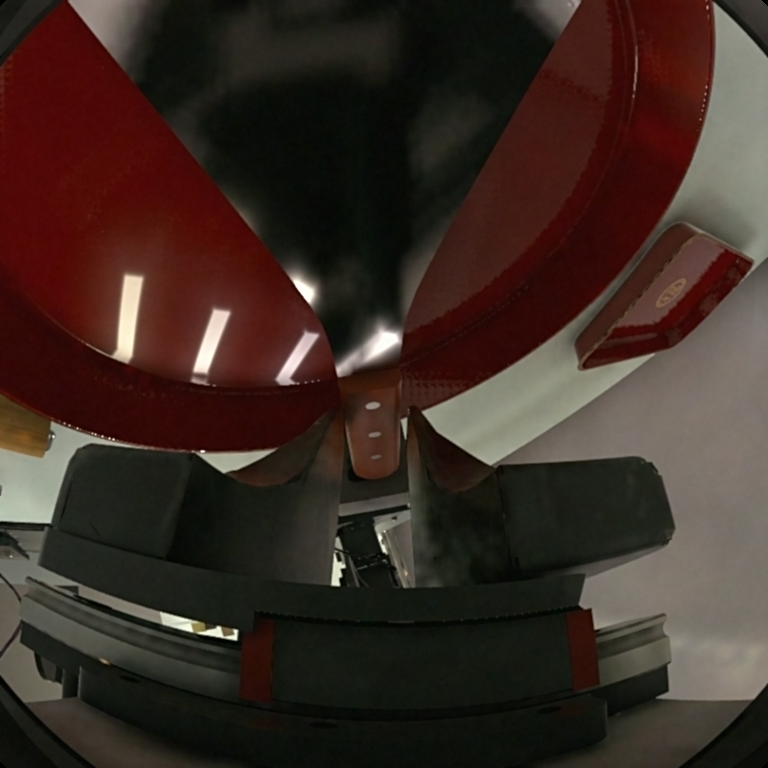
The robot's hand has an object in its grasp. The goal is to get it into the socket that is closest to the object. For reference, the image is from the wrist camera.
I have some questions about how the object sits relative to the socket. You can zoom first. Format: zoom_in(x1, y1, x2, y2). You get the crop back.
zoom_in(330, 380, 470, 520)
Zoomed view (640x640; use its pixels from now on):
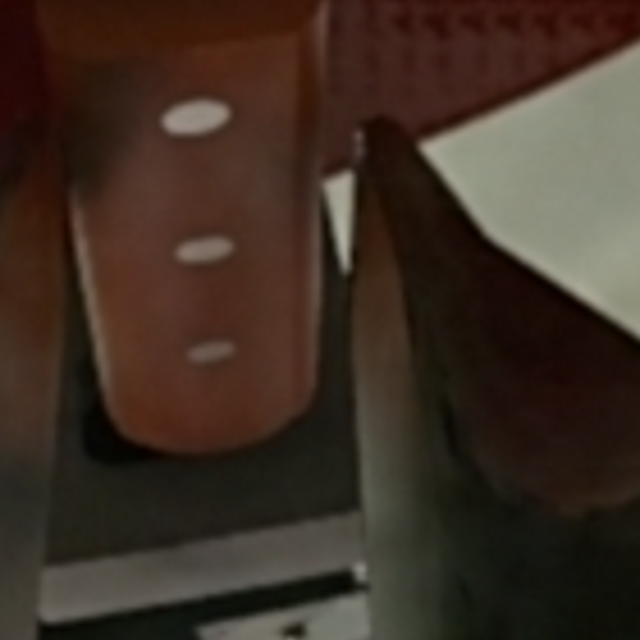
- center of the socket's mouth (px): (175, 395)
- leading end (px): (209, 398)
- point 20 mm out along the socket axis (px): (170, 350)
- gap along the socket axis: 8.8 mm
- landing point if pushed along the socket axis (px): (210, 415)
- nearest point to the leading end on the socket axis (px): (173, 376)
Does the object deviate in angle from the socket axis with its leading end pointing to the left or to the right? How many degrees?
right, 1°
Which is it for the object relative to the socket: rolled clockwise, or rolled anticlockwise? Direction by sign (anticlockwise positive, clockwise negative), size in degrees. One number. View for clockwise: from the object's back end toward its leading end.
-2
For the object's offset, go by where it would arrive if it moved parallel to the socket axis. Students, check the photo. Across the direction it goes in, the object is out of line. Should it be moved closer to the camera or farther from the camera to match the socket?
Farther
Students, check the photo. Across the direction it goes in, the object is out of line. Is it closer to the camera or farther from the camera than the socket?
Closer
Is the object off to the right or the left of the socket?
It's off to the right.
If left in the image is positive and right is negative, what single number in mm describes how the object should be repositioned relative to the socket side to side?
+4.7 mm
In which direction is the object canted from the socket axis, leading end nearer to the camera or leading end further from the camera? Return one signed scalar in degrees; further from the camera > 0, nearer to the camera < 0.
0
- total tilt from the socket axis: 1°
